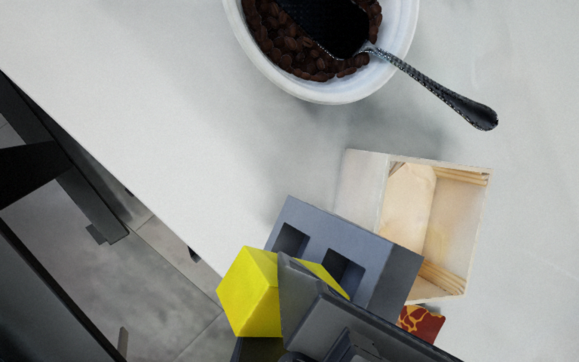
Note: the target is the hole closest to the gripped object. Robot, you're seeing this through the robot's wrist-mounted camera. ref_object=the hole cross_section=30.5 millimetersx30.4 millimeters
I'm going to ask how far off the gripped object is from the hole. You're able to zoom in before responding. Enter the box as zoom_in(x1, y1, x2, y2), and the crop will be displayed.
zoom_in(220, 162, 420, 362)
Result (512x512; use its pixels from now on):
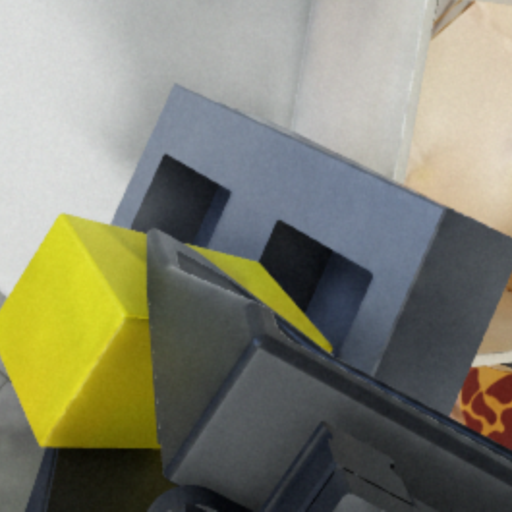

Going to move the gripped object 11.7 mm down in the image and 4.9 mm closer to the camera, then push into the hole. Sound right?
Not yet. That move goes the wrong way. Turn the gripped object 13 deg counterclockwise, as seen from its rear end. Shift the gripped object 11.7 mm up in the image and 4.9 mm closer to the camera. Then slide it straight in.

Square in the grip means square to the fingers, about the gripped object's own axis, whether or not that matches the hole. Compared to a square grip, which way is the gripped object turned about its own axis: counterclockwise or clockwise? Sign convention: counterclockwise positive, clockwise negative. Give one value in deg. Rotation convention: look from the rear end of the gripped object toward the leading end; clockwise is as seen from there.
-1

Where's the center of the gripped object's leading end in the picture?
(260, 351)

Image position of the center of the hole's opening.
(296, 304)

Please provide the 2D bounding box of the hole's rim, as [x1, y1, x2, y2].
[226, 218, 374, 403]

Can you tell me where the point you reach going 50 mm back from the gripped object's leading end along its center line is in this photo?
(92, 330)

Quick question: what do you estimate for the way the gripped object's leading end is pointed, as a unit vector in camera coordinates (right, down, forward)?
[0.70, 0.32, 0.64]

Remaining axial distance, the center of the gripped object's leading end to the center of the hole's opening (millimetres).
4.3 mm

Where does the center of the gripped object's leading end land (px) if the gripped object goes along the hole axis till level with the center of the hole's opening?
(272, 353)
